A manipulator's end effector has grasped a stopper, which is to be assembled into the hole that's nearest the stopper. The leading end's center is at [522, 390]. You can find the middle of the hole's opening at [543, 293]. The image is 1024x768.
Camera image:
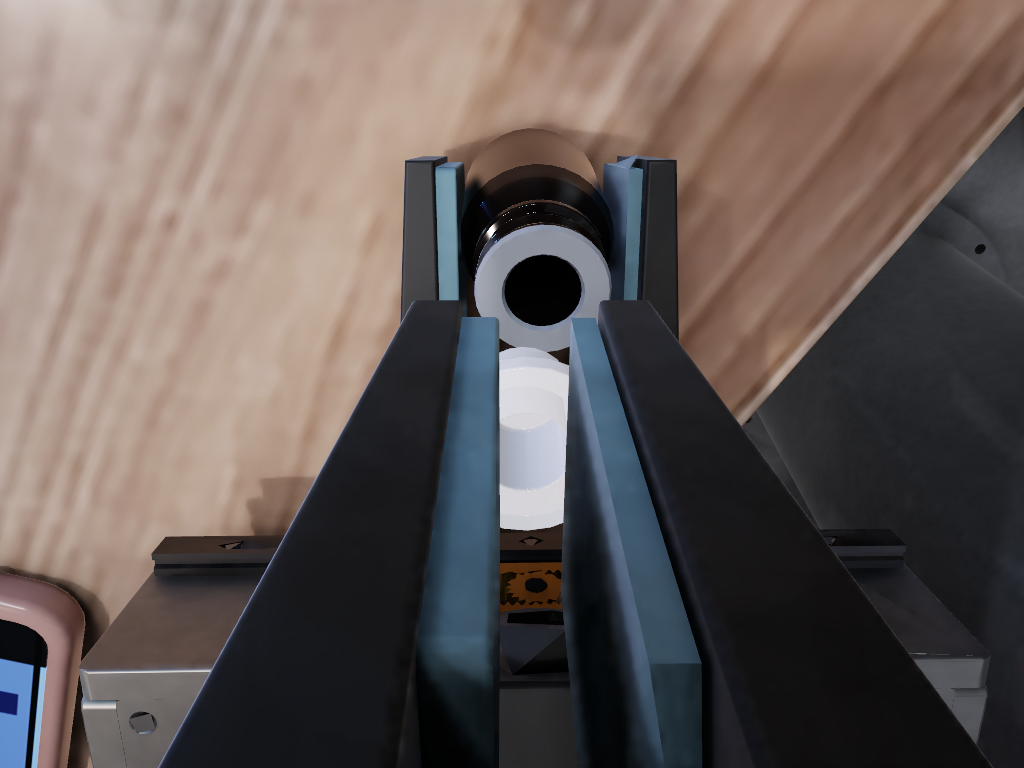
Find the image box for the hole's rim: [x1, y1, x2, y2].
[503, 256, 582, 329]

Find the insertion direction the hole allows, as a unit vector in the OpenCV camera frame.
[-0.02, -0.51, 0.86]

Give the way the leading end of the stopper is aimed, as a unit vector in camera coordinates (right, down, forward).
[-0.01, -0.44, 0.90]

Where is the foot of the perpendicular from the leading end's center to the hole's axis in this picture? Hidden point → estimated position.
[559, 412]

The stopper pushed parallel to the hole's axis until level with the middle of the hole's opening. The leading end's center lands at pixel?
[515, 275]

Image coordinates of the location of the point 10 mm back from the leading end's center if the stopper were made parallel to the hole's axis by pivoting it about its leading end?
[526, 446]

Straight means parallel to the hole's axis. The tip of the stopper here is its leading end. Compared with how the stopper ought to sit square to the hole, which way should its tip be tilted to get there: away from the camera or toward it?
Toward it

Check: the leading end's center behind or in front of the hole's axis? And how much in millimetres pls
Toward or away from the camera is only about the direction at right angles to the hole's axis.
3.1 mm in front

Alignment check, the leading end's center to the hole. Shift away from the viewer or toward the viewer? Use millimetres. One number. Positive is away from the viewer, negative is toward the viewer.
3.1

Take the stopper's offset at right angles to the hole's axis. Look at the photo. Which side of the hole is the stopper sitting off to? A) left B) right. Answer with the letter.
A

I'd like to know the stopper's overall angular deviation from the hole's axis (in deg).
4
